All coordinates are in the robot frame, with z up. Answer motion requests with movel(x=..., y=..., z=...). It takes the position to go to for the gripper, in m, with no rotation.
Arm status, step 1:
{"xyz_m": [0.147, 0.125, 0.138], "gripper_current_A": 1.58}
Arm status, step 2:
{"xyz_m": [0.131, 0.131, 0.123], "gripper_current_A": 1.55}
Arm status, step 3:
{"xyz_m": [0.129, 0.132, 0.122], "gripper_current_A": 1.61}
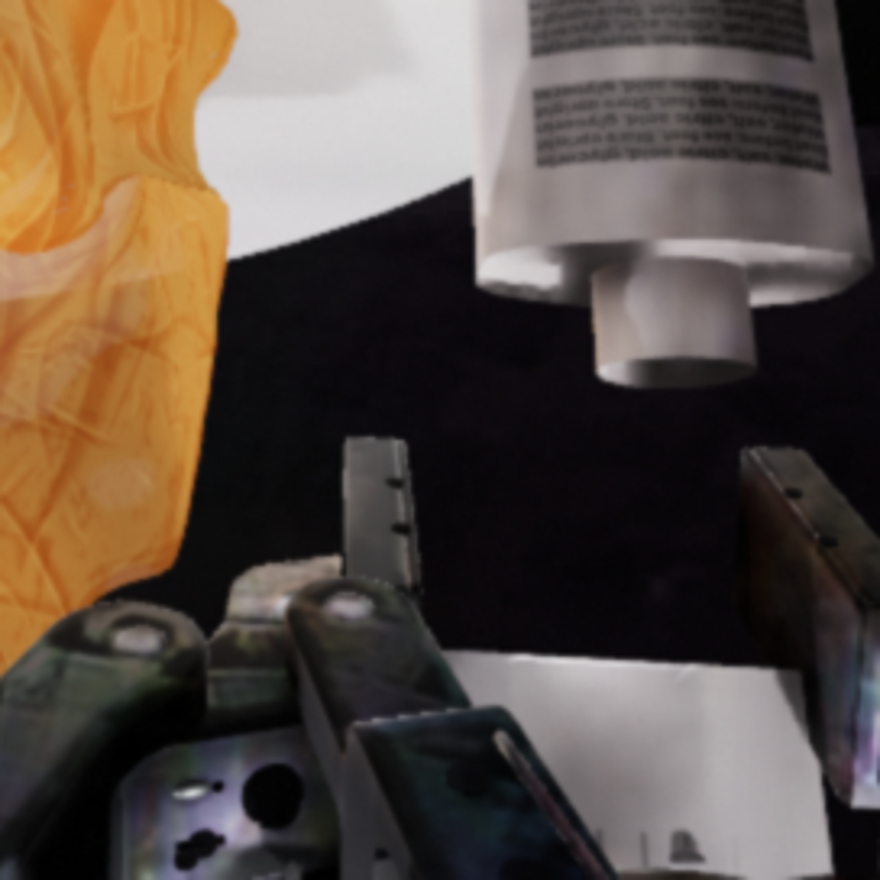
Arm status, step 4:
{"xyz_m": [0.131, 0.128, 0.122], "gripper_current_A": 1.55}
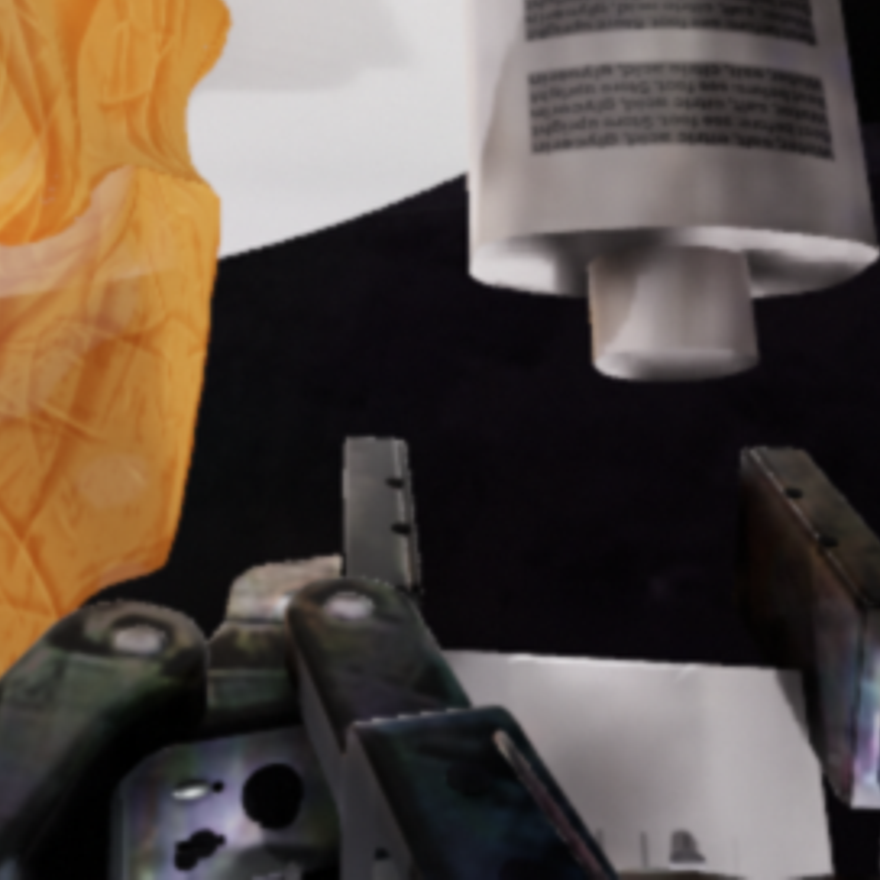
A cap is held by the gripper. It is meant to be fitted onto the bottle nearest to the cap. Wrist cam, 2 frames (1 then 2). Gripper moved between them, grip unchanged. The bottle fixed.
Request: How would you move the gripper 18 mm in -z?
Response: movel(x=0.131, y=0.128, z=0.104)
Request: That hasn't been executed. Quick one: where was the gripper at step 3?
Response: [0.129, 0.132, 0.122]
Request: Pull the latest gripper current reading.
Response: 1.55 A
